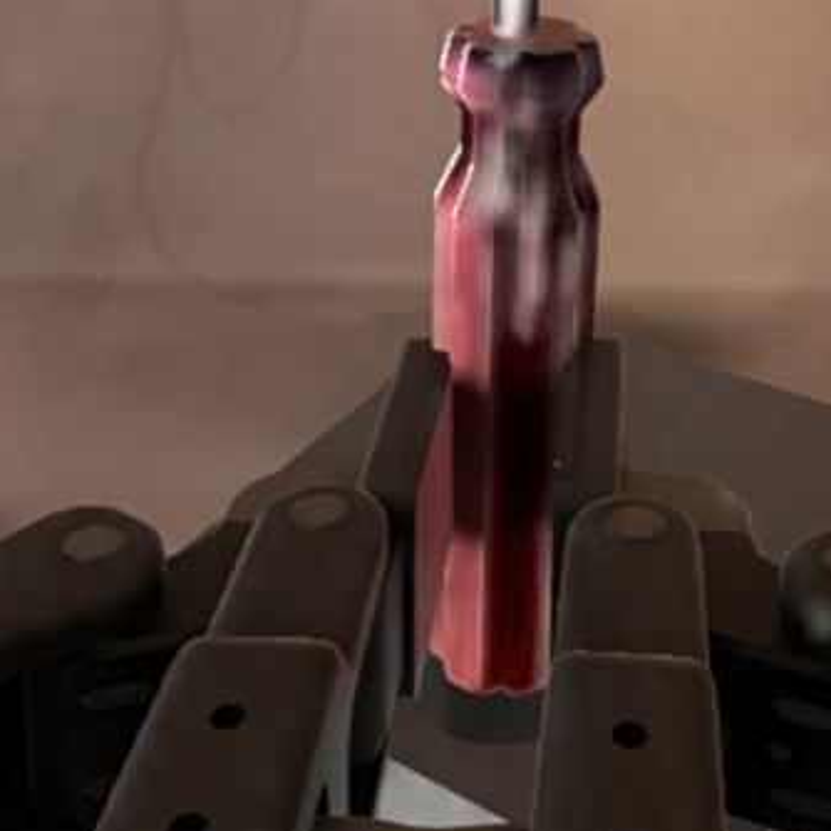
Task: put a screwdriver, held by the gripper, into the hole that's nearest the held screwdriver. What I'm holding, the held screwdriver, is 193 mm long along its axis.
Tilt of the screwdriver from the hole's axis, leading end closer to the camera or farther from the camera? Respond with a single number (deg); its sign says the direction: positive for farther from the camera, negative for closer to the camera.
-1

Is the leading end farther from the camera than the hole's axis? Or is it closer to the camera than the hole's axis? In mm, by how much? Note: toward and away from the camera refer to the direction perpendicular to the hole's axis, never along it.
2 mm closer

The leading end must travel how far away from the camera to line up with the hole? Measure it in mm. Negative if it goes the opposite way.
2
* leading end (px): [503, 653]
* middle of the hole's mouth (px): [499, 673]
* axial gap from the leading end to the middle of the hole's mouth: 5 mm
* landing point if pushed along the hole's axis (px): [502, 684]
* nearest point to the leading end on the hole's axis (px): [500, 642]
